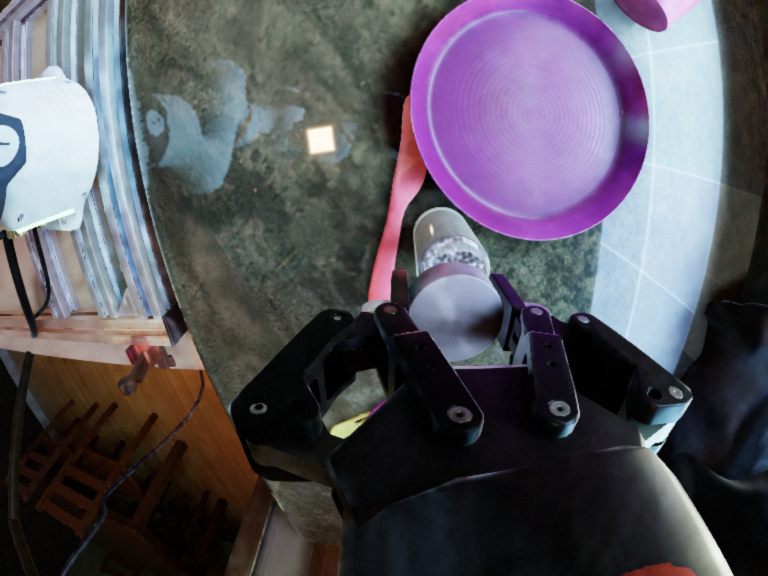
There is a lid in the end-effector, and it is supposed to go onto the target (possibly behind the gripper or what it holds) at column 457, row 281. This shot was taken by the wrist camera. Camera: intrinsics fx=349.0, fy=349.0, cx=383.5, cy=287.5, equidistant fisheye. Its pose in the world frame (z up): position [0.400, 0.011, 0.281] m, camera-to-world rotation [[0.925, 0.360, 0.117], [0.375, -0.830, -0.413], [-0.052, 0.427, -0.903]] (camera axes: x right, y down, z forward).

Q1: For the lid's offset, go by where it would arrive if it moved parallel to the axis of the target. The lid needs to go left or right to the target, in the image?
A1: Right
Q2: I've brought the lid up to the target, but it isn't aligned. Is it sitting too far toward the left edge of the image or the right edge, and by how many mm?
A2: The left edge, 6 mm
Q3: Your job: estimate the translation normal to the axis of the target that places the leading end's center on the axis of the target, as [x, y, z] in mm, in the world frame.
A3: [5.8, 3.1, 0.0]
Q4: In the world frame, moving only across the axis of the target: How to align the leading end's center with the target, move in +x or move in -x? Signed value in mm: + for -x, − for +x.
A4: -6
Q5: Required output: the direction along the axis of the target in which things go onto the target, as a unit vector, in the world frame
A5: [0.00, 0.00, -1.00]
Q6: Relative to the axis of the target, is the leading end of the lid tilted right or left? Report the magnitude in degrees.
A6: left, 2°
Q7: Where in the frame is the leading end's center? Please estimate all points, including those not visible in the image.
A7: [450, 305]
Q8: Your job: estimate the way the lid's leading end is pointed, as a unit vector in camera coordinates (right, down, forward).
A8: [0.02, -0.41, 0.91]
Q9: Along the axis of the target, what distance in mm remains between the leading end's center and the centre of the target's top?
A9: 26 mm
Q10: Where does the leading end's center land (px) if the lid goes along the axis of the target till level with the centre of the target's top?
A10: [444, 282]
